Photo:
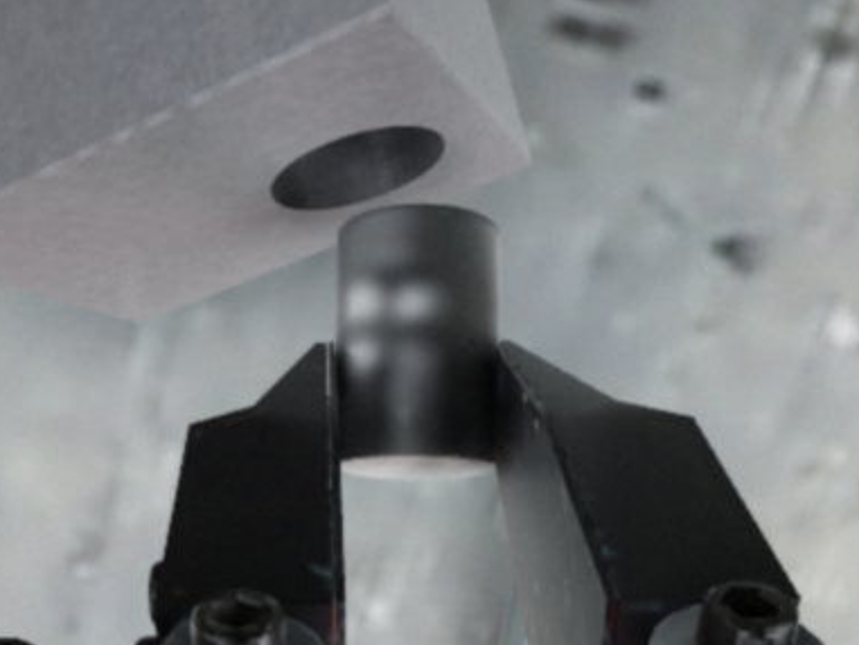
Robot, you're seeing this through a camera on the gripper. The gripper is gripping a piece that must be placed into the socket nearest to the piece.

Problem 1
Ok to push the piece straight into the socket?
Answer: No. Tilt the piece's tail end 15° to the right, pivoting on its leading end. Move the piece 4.4 mm to the left and 2.2 mm nearer to the camera. Then guide it straight in.
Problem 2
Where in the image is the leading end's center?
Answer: (418, 230)
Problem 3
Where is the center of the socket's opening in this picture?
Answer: (357, 170)
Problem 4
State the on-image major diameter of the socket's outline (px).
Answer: 181 px
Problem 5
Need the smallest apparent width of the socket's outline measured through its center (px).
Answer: 67 px
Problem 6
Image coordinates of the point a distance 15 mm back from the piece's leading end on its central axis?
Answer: (416, 372)
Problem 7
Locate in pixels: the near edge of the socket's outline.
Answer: (346, 136)
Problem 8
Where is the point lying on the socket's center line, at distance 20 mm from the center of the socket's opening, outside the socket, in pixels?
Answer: (407, 353)
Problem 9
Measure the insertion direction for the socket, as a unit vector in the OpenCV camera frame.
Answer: [-0.25, -0.96, 0.09]
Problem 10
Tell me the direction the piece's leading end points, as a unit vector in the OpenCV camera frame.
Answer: [0.02, -1.00, 0.07]
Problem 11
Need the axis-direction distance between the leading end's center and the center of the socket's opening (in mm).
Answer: 7.2 mm
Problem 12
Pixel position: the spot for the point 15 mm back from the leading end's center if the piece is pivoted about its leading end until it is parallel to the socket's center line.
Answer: (455, 366)
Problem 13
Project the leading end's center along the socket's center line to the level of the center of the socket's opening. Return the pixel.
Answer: (400, 165)
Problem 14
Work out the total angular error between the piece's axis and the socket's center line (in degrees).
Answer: 16°
